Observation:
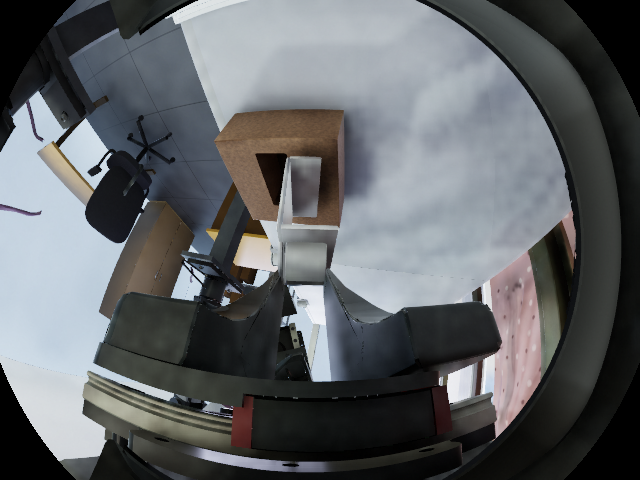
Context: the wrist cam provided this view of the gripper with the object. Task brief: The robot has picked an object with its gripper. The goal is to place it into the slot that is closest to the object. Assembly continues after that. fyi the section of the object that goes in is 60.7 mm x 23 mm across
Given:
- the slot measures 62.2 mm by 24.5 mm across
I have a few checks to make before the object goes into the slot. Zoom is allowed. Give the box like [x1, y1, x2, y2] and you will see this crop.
[210, 110, 420, 320]
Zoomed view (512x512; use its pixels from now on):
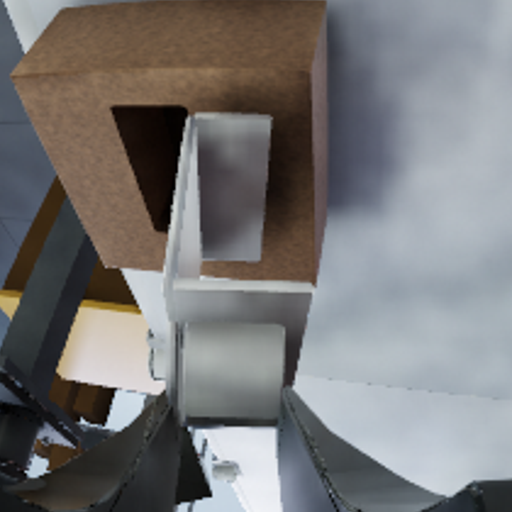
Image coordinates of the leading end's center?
[227, 191]
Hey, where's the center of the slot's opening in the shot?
[168, 177]
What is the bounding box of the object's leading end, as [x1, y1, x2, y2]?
[186, 111, 271, 256]
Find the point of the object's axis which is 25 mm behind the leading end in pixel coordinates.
[224, 253]
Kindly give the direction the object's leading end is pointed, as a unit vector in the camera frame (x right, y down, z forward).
[-0.01, -0.83, 0.56]
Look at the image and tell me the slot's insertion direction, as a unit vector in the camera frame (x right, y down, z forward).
[0.17, -0.86, 0.48]
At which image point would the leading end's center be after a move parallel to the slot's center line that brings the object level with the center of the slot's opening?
[233, 172]
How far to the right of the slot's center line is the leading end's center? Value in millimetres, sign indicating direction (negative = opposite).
19.5
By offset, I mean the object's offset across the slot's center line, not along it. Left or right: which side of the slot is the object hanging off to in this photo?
right
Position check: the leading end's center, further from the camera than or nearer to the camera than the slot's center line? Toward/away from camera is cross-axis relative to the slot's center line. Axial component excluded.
Nearer
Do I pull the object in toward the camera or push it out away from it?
Push it out away from the camera, 12.4 mm.
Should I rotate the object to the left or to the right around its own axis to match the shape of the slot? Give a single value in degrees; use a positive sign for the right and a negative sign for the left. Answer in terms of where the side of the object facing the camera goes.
-7.5
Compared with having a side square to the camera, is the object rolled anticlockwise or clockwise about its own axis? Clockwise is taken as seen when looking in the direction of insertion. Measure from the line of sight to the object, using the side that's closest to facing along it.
Anticlockwise
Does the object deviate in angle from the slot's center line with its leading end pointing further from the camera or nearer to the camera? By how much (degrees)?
7.8° further
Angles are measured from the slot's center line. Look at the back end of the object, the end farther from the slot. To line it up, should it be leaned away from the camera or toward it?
Away
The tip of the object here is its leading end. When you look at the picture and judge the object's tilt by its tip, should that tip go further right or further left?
The tip should go further right.
